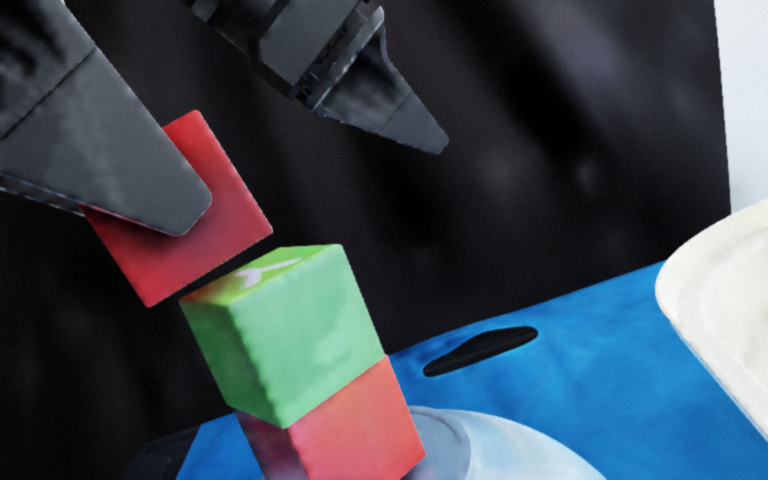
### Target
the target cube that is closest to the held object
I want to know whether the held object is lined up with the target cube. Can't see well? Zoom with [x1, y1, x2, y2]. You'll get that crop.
[30, 100, 390, 460]
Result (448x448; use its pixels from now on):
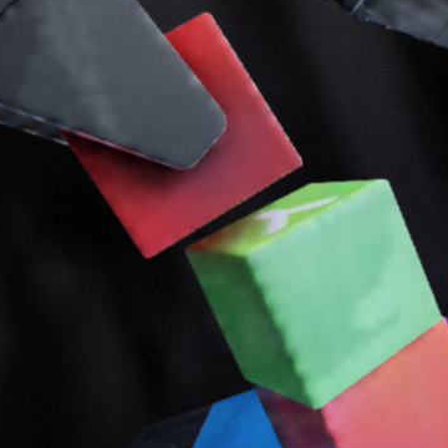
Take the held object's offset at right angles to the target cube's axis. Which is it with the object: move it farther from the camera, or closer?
Move it closer to the camera, 3.1 mm.
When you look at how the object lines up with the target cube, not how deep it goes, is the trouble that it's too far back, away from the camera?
Yes
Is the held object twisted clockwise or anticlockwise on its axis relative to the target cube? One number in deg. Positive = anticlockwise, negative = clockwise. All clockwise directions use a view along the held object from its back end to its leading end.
-22
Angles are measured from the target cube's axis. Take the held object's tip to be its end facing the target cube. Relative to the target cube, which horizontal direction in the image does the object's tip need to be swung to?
Left
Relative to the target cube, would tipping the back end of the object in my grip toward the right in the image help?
Yes
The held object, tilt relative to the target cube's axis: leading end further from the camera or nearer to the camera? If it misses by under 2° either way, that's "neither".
nearer
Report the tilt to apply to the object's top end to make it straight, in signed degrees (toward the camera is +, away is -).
+8°
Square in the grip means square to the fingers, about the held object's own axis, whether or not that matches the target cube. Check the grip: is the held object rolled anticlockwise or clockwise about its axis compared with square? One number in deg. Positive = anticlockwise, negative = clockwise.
-6
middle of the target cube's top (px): [283, 213]
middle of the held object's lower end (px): [229, 207]
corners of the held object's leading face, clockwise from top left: [145, 260], [164, 244], [294, 165], [304, 163]
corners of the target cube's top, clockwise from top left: [181, 248], [310, 182], [389, 177], [247, 255]
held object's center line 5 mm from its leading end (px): [214, 184]
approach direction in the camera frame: [0.34, 0.91, 0.23]
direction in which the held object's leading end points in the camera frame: [0.51, 0.85, 0.13]
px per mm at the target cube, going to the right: 5.6
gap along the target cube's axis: 4.5 mm
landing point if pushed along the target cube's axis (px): [238, 229]
